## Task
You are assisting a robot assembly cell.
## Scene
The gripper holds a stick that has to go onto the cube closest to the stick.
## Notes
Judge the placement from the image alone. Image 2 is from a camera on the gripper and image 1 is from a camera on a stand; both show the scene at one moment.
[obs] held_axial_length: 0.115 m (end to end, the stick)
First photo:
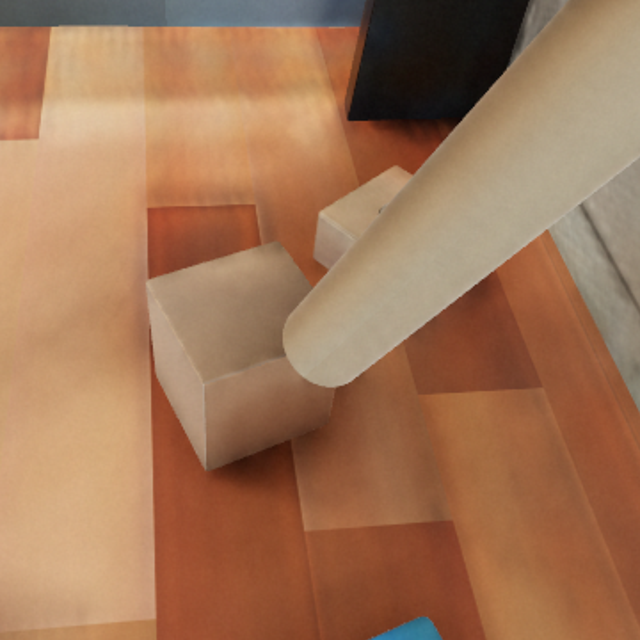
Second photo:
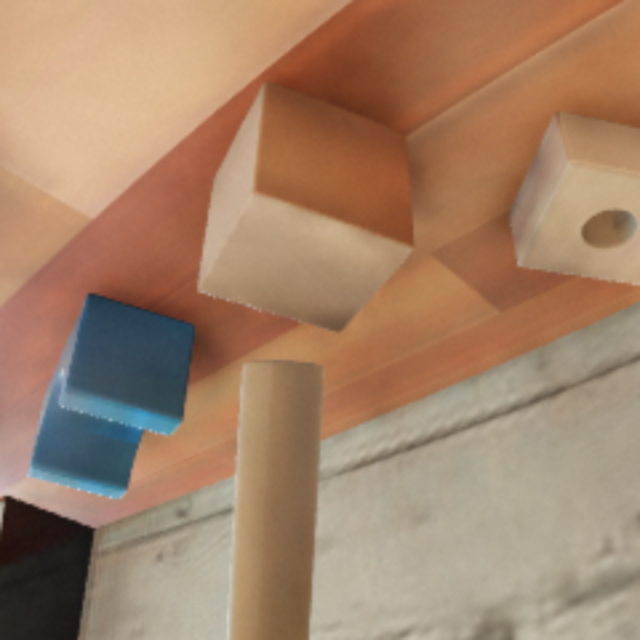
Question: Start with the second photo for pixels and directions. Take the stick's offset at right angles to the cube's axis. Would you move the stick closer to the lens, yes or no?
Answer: Yes
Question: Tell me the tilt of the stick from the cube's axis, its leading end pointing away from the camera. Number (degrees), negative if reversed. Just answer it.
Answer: -24
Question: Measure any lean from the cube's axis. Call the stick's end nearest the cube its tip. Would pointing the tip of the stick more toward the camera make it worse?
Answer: Yes
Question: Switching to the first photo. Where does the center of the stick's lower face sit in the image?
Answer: x=323, y=345
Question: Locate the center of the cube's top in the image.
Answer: x=244, y=305
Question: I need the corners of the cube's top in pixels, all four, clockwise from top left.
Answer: x=143, y=278, x=279, y=238, x=348, y=333, x=203, y=385
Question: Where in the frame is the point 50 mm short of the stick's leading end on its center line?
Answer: x=515, y=174
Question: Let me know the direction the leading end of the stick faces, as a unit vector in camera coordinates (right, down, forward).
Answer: [-0.37, 0.31, 0.88]
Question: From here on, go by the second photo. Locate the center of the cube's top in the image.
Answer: x=301, y=271
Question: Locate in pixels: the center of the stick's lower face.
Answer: x=283, y=365
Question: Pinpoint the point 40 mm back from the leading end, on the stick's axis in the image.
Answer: x=273, y=578
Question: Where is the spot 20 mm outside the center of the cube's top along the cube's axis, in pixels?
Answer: x=296, y=369
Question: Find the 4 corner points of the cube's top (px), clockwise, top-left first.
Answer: x=252, y=191, x=417, y=249, x=340, y=335, x=195, y=292
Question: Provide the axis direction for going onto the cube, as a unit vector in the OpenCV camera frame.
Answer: [0.07, -0.85, 0.53]
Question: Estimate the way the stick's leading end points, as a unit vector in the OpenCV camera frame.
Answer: [0.05, -0.99, 0.13]
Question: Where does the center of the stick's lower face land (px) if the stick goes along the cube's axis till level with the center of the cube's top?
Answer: x=285, y=336
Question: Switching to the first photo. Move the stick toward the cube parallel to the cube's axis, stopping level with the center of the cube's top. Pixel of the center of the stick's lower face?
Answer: x=318, y=370
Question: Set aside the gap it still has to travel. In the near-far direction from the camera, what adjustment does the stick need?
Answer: Move it farther from the camera.
